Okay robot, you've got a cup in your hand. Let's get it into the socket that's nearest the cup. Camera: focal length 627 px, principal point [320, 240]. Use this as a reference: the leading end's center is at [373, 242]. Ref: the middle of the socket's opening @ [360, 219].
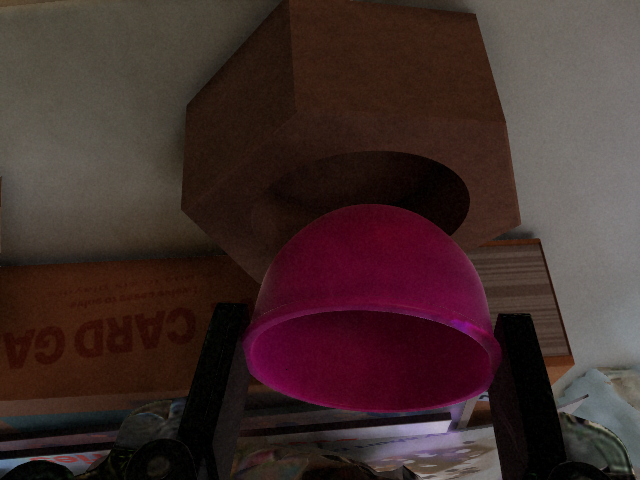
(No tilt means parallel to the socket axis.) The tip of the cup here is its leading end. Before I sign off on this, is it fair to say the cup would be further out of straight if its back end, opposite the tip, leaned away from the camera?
No

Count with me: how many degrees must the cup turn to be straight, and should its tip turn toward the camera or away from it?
5 degrees, toward the camera.

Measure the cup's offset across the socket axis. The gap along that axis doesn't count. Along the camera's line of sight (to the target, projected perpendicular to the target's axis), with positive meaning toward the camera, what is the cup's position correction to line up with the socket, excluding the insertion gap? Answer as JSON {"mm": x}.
{"mm": 3.7}

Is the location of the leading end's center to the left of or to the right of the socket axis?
right

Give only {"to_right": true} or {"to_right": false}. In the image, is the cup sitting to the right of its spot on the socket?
{"to_right": true}

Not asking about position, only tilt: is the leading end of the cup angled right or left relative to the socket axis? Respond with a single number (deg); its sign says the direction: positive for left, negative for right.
-8

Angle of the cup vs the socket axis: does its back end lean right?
no
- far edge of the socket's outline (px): [366, 268]
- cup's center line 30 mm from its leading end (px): [369, 349]
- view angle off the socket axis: 58 degrees
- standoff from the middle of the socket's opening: 5.2 mm
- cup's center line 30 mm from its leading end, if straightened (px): [387, 353]
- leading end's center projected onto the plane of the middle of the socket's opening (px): [371, 225]
